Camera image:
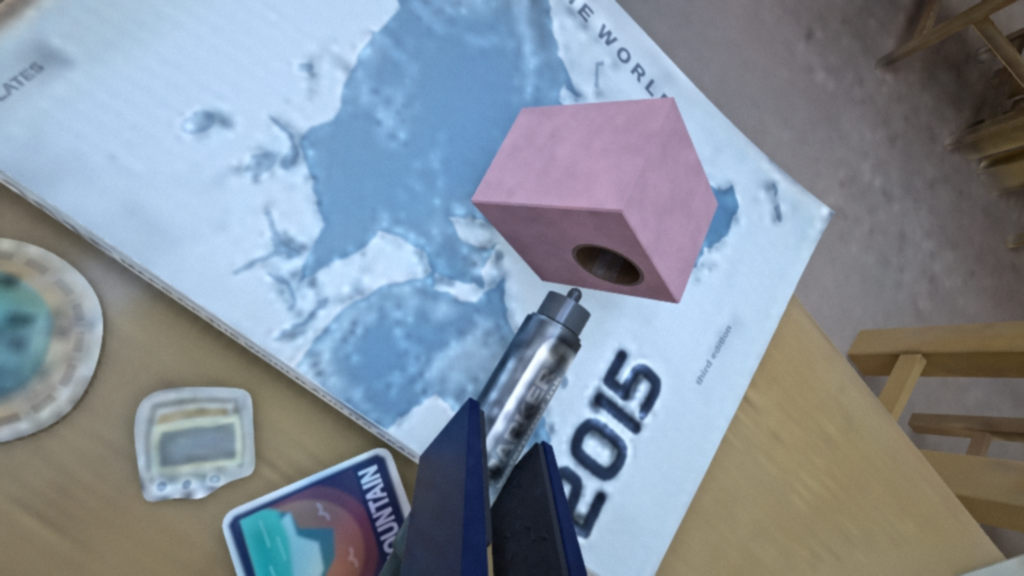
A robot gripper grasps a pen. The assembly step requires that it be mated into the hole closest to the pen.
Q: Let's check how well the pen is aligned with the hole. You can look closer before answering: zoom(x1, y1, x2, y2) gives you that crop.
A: zoom(380, 210, 680, 510)
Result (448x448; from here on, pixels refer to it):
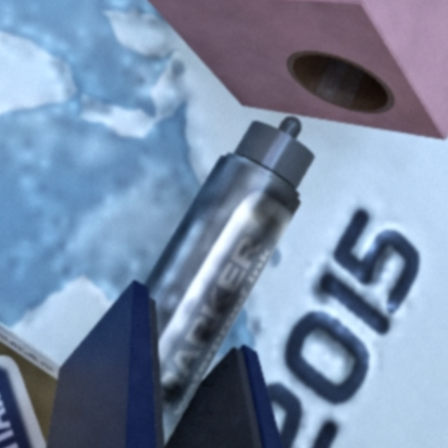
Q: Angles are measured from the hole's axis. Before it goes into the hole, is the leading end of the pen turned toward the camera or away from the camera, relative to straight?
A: toward
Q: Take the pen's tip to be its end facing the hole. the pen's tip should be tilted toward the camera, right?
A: no
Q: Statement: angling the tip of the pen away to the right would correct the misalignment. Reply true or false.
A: false
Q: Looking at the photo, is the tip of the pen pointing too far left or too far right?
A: It's pointing too far right.
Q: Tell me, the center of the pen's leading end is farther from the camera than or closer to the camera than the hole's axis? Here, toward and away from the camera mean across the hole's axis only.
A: Farther
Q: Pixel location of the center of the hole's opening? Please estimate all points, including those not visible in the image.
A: [339, 83]
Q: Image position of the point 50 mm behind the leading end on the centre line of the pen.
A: [180, 317]
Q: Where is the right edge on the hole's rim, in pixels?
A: [386, 103]
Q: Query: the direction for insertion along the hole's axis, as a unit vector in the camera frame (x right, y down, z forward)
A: [0.42, -0.85, 0.31]
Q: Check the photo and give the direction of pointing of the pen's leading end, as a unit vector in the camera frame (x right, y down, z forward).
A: [0.51, -0.84, 0.17]
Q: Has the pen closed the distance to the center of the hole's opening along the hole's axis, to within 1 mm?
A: No
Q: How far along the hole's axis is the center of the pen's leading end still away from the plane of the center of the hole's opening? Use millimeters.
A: 8 mm
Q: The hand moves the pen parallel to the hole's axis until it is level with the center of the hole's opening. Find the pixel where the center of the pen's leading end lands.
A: [310, 87]
